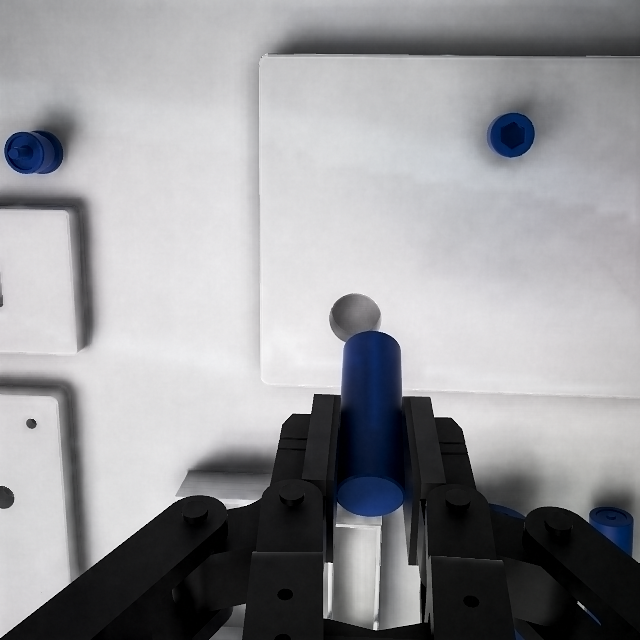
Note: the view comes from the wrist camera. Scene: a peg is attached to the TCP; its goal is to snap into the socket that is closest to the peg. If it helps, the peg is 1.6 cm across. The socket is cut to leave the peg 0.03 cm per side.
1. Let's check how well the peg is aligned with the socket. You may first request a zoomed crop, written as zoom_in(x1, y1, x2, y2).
zoom_in(180, 230, 510, 560)
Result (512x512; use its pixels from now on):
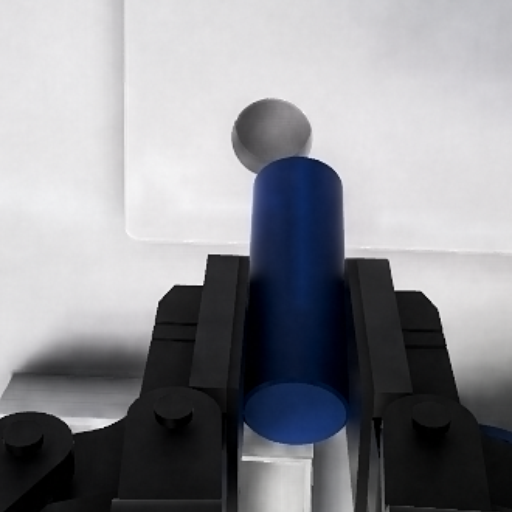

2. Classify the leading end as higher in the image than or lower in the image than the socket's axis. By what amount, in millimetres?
lower, 0.4 mm
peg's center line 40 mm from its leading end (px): (295, 366)
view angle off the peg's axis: 42.9°
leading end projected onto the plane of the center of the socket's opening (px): (298, 140)
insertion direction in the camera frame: [0.07, -0.23, 0.97]
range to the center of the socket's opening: 24.9 cm
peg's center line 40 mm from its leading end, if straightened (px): (296, 262)
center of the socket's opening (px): (272, 137)

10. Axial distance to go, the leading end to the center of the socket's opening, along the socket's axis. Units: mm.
Hard to tell when looking along the axis: roughly 21 to 47 mm. A look from the side would settle it.
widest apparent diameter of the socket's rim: 81 px
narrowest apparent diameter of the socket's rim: 78 px
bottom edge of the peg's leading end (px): (297, 220)
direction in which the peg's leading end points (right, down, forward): [0.06, -0.65, 0.76]

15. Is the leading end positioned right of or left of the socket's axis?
right

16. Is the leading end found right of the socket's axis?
yes
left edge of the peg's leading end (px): (252, 187)

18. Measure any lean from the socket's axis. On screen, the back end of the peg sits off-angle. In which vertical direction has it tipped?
Down

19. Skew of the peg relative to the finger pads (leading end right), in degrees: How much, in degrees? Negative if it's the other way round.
+0.7
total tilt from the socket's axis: 27.2°
